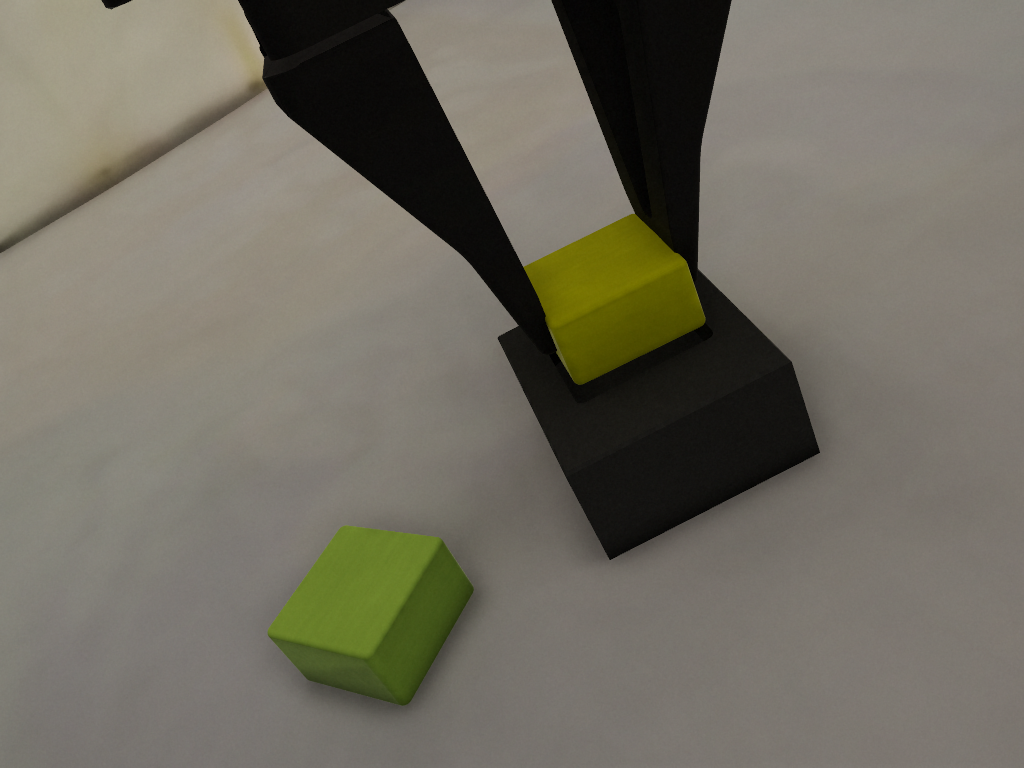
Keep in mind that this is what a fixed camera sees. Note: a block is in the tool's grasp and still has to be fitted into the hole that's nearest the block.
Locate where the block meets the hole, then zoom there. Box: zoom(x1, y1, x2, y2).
zoom(480, 230, 820, 570)
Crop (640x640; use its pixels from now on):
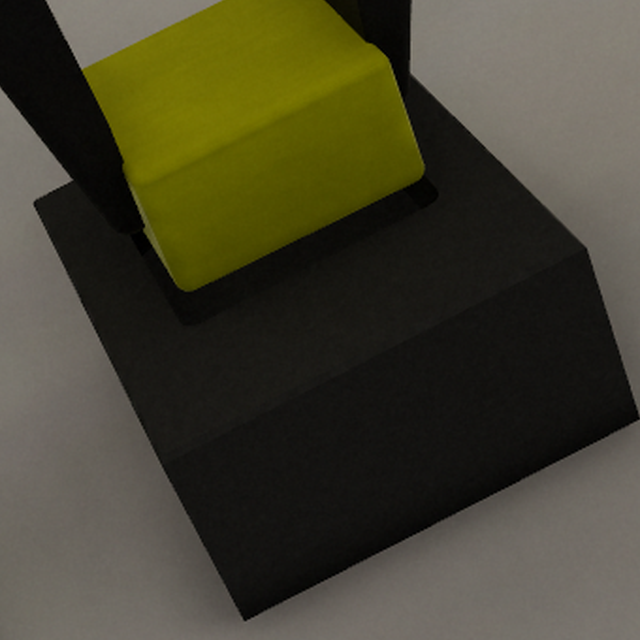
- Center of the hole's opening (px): [265, 198]
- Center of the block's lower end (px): [262, 180]
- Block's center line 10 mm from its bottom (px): [232, 104]
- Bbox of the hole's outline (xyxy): [109, 80, 444, 331]
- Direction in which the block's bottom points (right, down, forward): [0.37, 0.76, 0.53]
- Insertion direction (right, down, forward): [0.39, 0.74, 0.55]
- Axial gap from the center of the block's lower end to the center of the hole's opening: 4 mm
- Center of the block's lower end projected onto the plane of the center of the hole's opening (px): [274, 206]
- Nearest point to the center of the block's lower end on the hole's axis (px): [254, 171]

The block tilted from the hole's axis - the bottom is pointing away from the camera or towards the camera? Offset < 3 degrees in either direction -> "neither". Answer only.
neither

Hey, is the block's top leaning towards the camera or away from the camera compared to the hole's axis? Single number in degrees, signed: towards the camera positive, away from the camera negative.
-1

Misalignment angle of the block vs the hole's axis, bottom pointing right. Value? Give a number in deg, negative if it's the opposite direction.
-1

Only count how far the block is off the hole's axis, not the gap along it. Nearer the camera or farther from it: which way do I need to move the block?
Farther from it.

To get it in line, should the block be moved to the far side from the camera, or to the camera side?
To the far side from the camera, 2 mm.

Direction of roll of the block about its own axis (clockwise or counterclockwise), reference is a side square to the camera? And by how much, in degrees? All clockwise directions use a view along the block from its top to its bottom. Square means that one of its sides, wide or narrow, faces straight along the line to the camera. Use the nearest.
8 degrees counterclockwise

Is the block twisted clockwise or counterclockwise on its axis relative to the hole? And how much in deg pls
0 degrees

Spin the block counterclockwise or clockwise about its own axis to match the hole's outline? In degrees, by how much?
0 degrees
